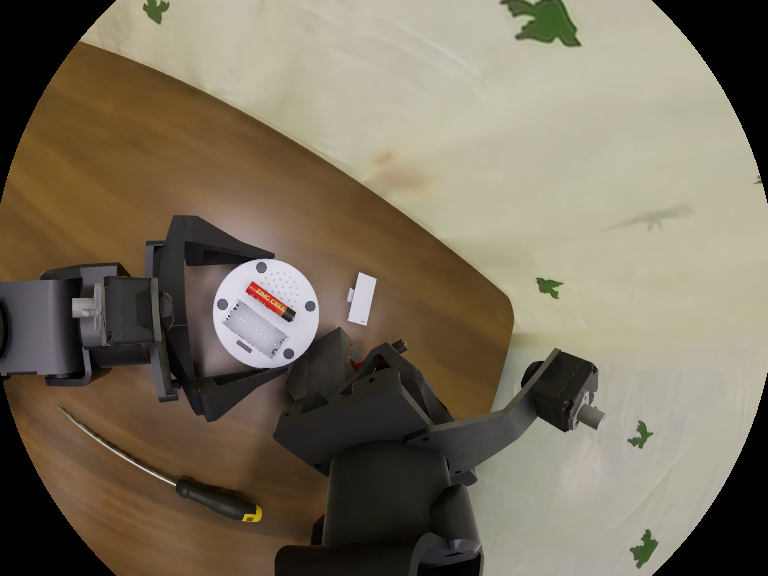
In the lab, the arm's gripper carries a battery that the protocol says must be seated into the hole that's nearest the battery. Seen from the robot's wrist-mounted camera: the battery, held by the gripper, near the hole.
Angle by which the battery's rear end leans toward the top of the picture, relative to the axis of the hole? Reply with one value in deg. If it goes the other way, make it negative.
0
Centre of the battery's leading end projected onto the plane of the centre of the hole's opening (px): [356, 370]
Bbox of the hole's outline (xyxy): [348, 357, 357, 371]
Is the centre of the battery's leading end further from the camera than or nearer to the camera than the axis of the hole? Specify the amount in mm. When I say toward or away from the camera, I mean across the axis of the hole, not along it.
Unclear from this view: somewhere between 7 mm nearer and 4 mm further. A closer look or another angle would help.
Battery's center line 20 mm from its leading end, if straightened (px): [378, 358]
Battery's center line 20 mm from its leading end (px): [378, 358]
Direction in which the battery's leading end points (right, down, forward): [-0.85, 0.52, 0.09]
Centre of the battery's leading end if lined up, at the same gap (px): [353, 364]
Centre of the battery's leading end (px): [356, 370]
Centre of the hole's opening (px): [353, 364]
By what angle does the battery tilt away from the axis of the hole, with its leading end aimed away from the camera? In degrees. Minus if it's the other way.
+1
